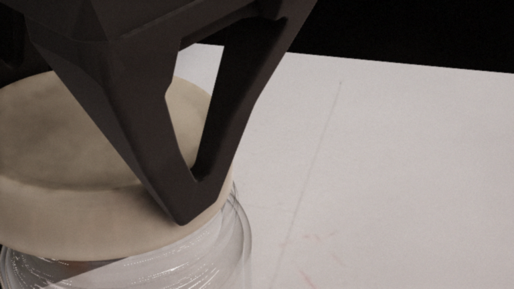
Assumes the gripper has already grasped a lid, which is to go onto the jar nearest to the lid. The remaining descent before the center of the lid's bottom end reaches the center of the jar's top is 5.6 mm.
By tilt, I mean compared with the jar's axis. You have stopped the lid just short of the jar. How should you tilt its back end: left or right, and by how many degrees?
Left, 4°
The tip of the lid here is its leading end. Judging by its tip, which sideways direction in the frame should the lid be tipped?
Right
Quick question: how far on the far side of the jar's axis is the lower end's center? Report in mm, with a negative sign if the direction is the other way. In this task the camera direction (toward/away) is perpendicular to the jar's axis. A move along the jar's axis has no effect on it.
4.6
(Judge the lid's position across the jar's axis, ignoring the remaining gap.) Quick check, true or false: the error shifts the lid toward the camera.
False
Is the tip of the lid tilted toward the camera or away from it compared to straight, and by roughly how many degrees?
Away from the camera, 3°
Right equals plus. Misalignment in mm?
-5.0 mm
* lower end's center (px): (103, 171)
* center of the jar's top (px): (122, 190)
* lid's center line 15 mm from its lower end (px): (101, 131)
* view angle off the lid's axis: 55°
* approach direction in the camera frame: [0.00, 0.86, 0.51]
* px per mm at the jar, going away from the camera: 1.7
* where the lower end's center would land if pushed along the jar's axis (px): (106, 185)
